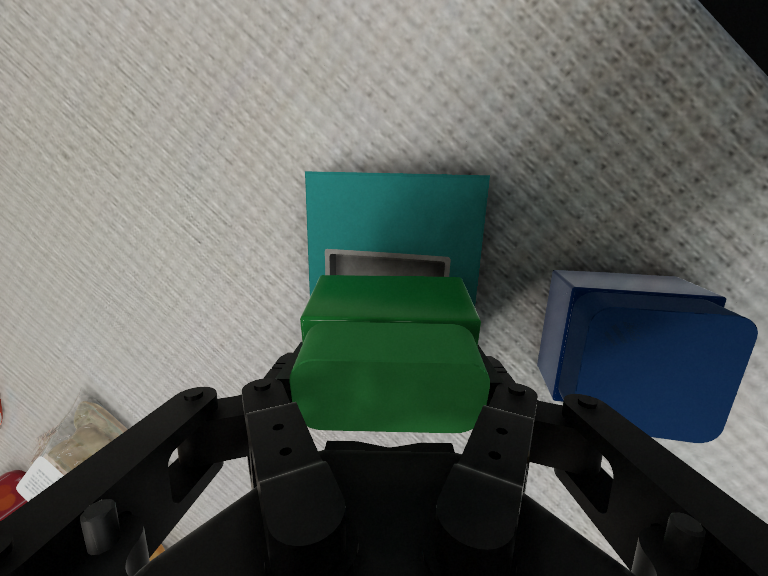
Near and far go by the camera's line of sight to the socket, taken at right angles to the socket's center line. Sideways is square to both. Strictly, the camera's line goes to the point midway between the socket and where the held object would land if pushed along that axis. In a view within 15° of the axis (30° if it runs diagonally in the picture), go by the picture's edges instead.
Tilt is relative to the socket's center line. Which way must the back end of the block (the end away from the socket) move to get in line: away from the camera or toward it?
Toward it
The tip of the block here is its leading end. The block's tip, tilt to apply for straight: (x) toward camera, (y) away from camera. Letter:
y
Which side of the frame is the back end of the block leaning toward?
Right
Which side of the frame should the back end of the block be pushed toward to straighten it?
Left
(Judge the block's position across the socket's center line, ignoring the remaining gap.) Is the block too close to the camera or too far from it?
Too close
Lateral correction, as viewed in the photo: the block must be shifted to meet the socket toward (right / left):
Left
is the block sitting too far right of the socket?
yes
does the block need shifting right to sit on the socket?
no
